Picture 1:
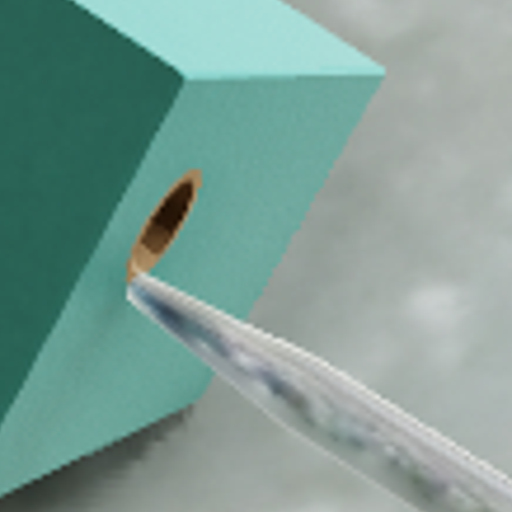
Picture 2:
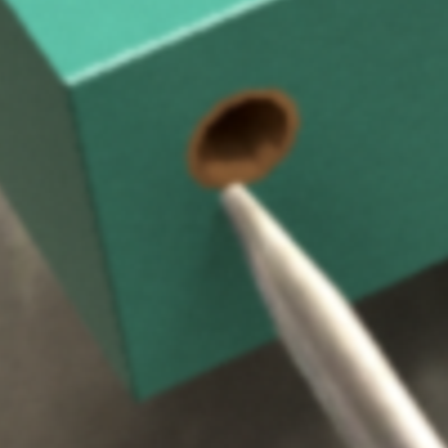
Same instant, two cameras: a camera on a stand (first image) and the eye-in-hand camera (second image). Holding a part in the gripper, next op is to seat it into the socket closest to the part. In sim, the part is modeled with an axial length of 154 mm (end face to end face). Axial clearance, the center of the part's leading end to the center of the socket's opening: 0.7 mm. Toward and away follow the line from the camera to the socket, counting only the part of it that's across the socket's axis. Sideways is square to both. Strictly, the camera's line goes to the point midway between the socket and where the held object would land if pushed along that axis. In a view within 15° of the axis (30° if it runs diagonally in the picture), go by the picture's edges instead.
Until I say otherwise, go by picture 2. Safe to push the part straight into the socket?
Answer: Not yet. Tilt the part's tail end 3° to the right and 3° further from the camera, pivoting on its leading end. Move the part 3.1 mm to the right and 3.4 mm nearer to the camera. Then slide it straight in.
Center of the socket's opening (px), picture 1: [163, 226]
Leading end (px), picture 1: [134, 286]
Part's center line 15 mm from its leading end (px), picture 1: [314, 400]
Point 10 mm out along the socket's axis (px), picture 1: [283, 305]
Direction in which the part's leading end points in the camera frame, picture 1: [-0.83, -0.54, 0.11]
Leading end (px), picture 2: [232, 195]
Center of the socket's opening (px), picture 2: [243, 139]
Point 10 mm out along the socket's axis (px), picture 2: [308, 223]
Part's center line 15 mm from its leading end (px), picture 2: [318, 326]
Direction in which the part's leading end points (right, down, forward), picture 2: [-0.36, -0.52, 0.78]
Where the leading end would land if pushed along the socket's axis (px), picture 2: [228, 189]
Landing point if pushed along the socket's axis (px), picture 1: [126, 280]
